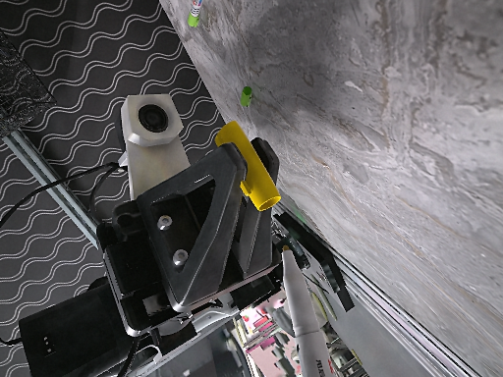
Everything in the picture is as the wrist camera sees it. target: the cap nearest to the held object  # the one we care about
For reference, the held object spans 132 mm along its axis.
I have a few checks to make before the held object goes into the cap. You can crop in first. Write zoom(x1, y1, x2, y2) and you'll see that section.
zoom(180, 160, 350, 330)
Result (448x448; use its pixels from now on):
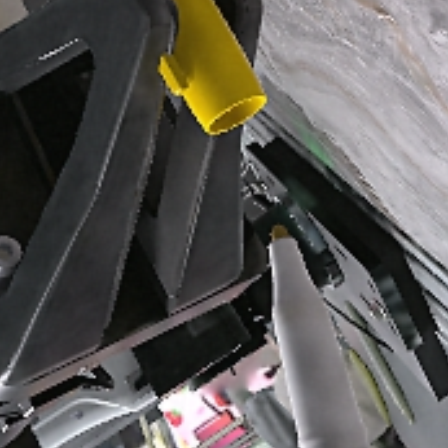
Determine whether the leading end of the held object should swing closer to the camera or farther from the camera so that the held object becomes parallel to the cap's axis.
Closer
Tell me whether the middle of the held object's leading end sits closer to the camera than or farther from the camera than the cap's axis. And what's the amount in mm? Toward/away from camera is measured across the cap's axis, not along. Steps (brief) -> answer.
Leading end at (277, 224), cap at (237, 114)
Gap along the axis ≈ 17.6 mm
Pushed straight in, it lands at (220, 125)
Its miss has a component of 1.3 px farther from the camera
Scale that way ≈ 1.74 px/mm
Offset = 1.3 / 1.74 = 0.7 mm
So: 0.7 mm farther
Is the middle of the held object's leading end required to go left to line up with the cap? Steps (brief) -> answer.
Leading end at (277, 224), cap at (237, 114)
Gap along the axis ≈ 17.6 mm
Pushed straight in, it lands at (220, 125)
Its miss has a component of 19.6 px left
Scale that way ≈ 6.41 px/mm
Offset = 19.6 / 6.41 = 3.1 mm
So: No
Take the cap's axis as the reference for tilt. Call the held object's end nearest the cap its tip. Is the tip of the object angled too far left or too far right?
Too far right
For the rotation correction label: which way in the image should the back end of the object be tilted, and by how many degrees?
Right, 15°
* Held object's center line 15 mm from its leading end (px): (303, 325)
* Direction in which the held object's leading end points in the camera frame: [-0.19, -0.84, 0.50]
